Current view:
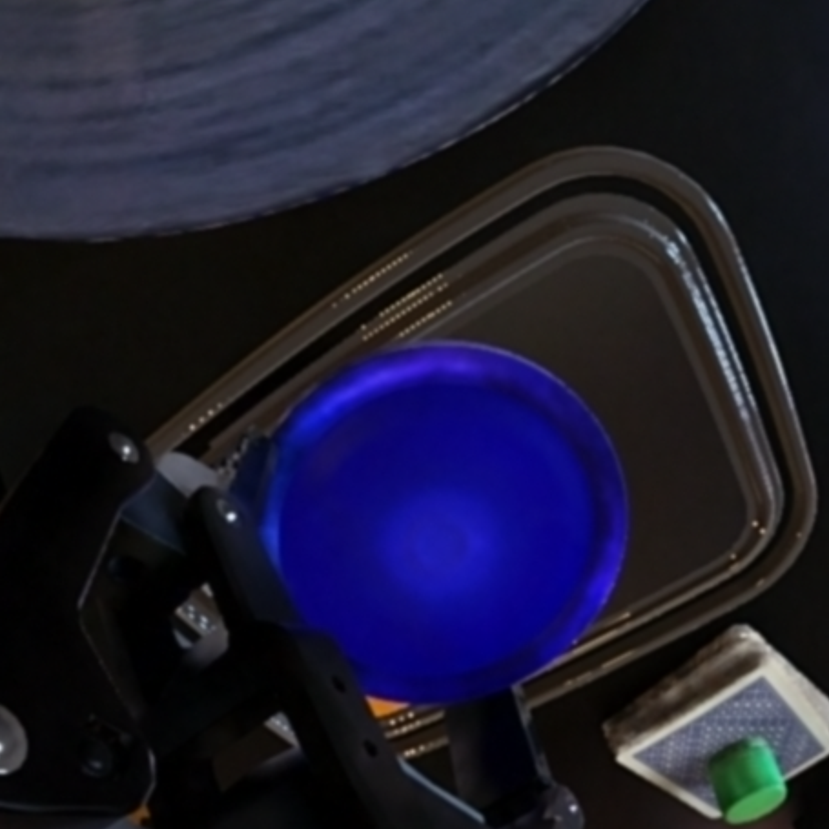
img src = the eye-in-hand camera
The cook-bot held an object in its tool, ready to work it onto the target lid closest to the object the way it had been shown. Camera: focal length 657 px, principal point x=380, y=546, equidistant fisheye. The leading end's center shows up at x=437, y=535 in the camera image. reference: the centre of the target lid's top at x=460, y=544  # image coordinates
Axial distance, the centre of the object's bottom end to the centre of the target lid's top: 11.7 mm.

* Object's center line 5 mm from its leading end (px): x=440, y=544
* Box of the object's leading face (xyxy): [242, 341, 619, 691]
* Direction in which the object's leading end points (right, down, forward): [-0.06, -0.42, 0.91]
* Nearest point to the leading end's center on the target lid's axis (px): x=465, y=574
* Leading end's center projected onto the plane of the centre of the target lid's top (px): x=434, y=506
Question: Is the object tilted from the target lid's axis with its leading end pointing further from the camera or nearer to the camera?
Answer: Further
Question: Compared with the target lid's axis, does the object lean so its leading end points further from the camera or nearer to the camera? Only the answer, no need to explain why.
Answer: Further
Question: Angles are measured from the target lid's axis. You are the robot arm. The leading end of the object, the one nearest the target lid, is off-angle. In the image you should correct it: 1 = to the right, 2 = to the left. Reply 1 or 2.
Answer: 1
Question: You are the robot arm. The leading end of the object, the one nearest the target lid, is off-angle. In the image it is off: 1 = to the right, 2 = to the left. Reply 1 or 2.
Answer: 2
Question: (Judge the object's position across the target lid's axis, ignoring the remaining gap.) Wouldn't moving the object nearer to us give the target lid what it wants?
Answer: No
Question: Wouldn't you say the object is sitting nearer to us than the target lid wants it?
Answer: Yes
